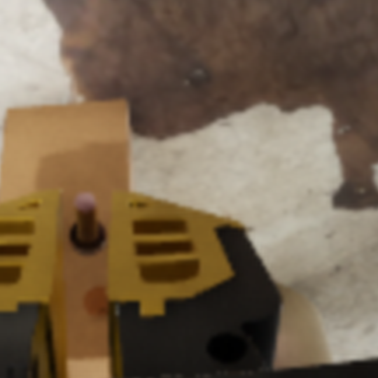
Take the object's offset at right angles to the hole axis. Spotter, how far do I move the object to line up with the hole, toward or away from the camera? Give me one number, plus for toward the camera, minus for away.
-2.6 mm

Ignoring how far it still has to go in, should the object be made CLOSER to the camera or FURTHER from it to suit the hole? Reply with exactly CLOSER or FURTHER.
FURTHER

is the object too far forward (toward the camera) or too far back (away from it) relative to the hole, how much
too far forward, 2.6 mm

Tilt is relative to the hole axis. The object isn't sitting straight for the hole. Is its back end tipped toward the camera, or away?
Toward

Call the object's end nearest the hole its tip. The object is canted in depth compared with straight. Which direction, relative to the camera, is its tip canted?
Away from the camera

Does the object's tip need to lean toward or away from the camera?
It needs to lean toward the camera.
